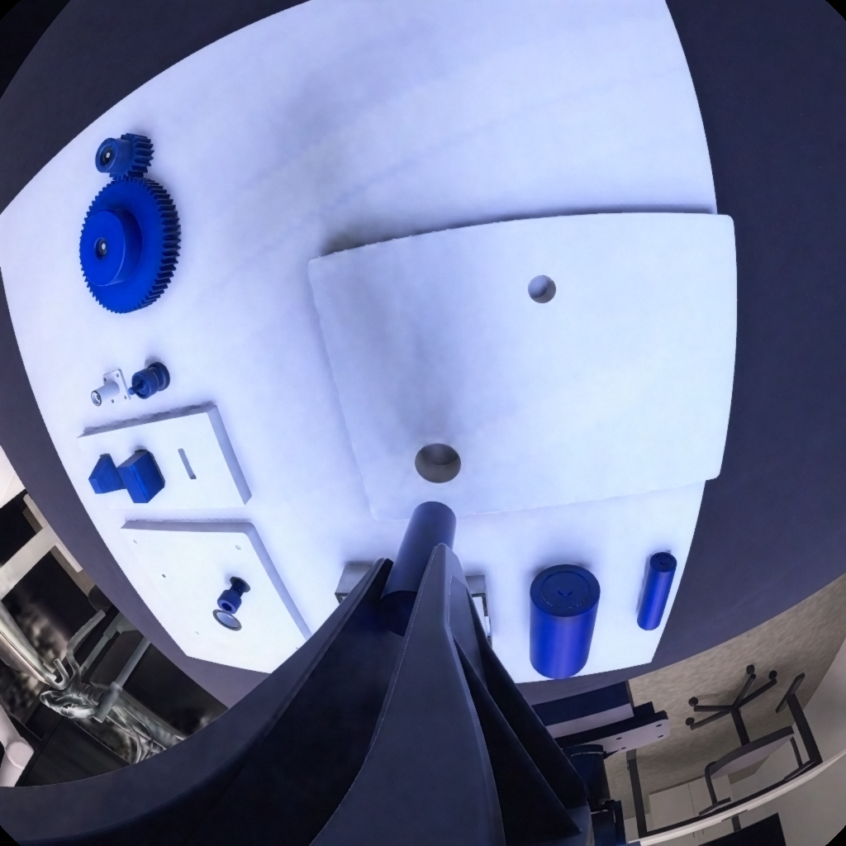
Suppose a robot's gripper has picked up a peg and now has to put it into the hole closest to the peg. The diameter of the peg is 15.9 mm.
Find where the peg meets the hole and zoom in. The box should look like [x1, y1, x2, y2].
[270, 390, 580, 700]
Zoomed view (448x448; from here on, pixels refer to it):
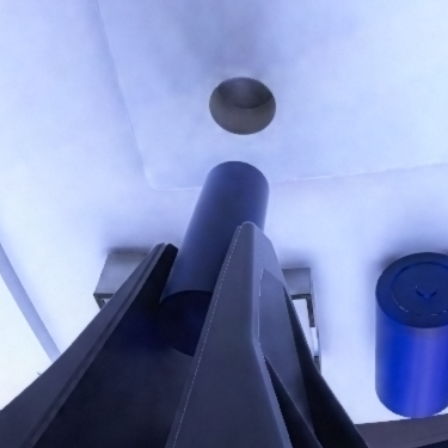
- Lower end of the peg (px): (236,189)
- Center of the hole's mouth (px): (242,106)
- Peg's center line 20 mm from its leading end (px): (224,234)
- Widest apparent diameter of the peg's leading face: 66 px
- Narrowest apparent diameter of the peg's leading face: 57 px
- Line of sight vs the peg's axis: 29.5°
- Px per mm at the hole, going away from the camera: 3.3
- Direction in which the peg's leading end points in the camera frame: [0.14, -0.25, 0.96]
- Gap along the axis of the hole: 19.6 mm
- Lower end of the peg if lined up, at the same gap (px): (235,149)
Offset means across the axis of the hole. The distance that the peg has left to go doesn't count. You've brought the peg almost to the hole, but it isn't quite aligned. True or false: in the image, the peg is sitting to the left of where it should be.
False
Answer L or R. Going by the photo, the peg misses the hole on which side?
R
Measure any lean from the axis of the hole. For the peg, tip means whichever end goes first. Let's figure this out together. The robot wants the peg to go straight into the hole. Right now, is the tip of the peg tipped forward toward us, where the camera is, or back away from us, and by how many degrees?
Back away from us, 9.4 degrees.
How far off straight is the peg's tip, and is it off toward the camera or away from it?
9.4°, away from the camera
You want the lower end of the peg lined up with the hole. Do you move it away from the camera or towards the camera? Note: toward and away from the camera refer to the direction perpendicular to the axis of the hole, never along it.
Towards
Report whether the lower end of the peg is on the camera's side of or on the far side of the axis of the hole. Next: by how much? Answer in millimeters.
11.6 mm to the far side
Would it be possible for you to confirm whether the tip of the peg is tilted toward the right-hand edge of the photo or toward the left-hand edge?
It is tilted toward the right-hand edge.
